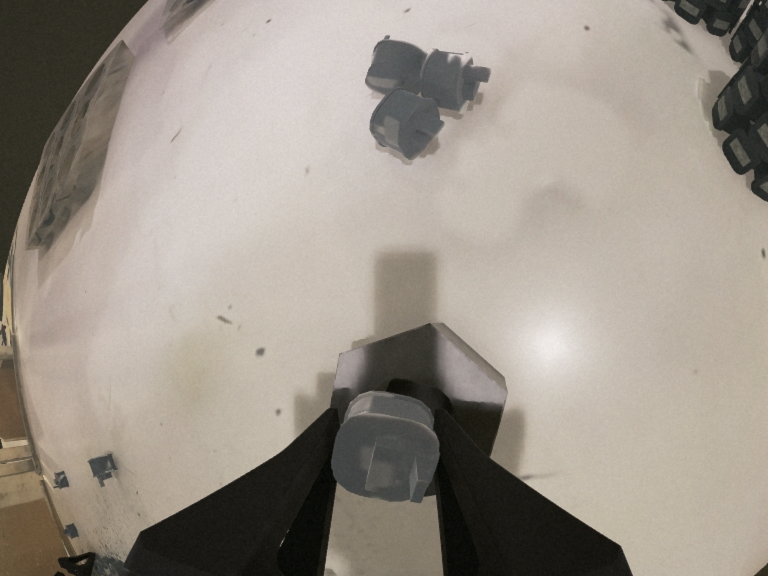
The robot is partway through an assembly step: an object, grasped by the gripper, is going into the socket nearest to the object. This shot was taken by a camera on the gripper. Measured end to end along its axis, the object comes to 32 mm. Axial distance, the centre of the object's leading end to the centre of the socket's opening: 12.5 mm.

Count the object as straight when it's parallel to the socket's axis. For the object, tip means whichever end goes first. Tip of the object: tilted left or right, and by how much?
Left by 15.6°

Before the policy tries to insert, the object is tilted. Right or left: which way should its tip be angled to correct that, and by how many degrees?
Right, 15.6 degrees

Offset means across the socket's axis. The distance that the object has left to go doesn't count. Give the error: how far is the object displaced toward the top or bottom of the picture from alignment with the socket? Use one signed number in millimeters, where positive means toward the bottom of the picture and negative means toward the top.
+1 mm

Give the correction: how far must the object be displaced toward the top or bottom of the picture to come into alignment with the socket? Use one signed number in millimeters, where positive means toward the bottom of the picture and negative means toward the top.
-1 mm

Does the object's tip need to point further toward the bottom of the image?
Yes

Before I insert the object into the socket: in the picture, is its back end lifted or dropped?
Dropped
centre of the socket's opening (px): (408, 421)
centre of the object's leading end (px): (387, 432)
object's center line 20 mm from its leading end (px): (384, 462)
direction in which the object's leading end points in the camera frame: [0.05, -0.03, 1.00]
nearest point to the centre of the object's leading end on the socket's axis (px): (399, 431)
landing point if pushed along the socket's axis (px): (397, 422)
